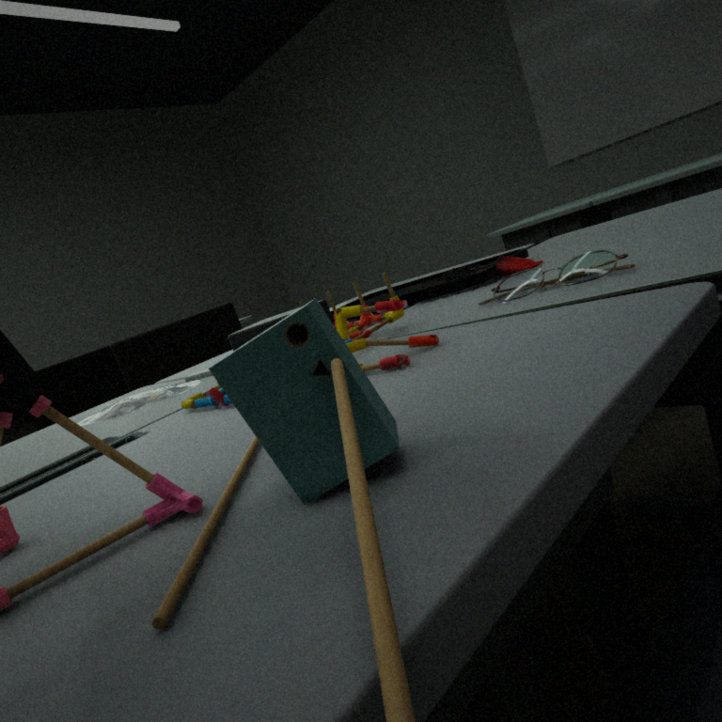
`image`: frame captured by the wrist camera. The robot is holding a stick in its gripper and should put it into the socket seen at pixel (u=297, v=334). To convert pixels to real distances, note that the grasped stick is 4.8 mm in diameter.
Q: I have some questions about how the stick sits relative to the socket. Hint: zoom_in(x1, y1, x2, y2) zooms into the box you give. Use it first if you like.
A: zoom_in(250, 260, 400, 410)
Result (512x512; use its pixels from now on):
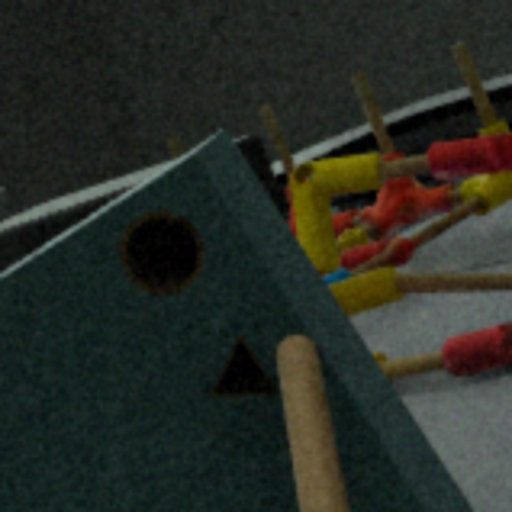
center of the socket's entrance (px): (162, 253)
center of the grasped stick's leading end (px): (296, 352)
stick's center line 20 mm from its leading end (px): (311, 434)
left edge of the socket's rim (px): (125, 253)
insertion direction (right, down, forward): [0.02, -0.19, 0.98]
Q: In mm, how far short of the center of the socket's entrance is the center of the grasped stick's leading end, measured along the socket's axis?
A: Hard to tell from nearly end-on: probably 0 to 21 mm. A side view would help.
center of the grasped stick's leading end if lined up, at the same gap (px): (149, 266)
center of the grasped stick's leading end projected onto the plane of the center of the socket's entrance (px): (302, 335)
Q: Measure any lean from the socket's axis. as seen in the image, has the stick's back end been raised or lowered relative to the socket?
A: it's been lowered.
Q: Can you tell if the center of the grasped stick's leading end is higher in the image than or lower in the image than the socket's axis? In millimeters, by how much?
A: 9.9 mm lower
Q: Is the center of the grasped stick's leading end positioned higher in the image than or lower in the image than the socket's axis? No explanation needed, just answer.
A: lower
